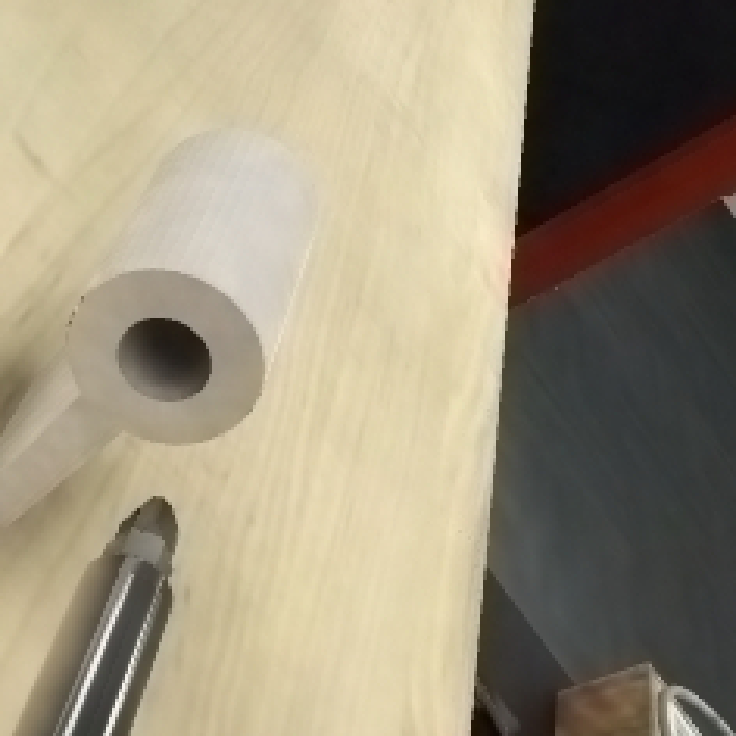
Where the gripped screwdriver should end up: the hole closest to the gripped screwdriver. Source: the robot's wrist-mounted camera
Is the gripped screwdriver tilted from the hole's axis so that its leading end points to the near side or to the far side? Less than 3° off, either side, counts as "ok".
ok
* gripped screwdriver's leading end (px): [159, 504]
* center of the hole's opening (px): [163, 360]
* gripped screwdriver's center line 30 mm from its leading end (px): [87, 690]
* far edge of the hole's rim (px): [148, 397]
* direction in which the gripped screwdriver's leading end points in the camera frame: [0.29, -0.59, 0.75]
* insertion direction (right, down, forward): [0.29, -0.59, 0.75]
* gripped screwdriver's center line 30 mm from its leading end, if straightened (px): [86, 689]
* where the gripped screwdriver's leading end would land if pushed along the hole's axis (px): [210, 376]
